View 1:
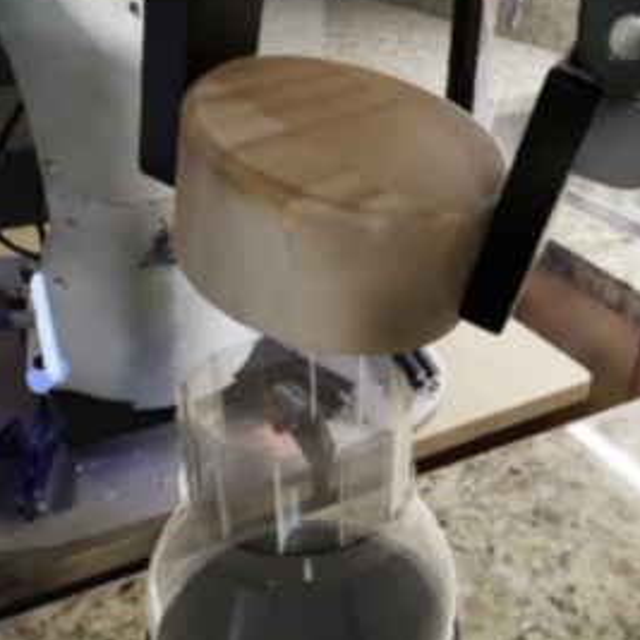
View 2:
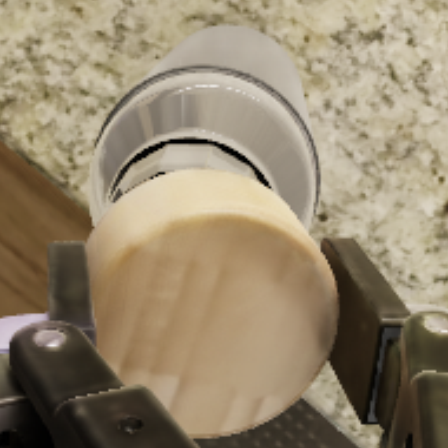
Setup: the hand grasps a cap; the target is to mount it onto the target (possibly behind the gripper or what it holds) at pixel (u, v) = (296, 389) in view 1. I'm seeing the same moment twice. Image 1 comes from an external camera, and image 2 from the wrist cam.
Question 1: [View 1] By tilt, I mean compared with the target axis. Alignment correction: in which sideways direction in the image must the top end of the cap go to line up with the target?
Left
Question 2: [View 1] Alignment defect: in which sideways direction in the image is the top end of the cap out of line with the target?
Right
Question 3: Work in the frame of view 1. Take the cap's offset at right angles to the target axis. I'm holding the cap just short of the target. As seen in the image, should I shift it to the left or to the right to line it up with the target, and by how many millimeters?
To the left, 5.8 mm
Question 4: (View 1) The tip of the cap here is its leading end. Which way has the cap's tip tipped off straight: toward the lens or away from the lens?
Away from the lens, by 10°.
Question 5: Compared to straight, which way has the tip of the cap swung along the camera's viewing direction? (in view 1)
Away from the camera
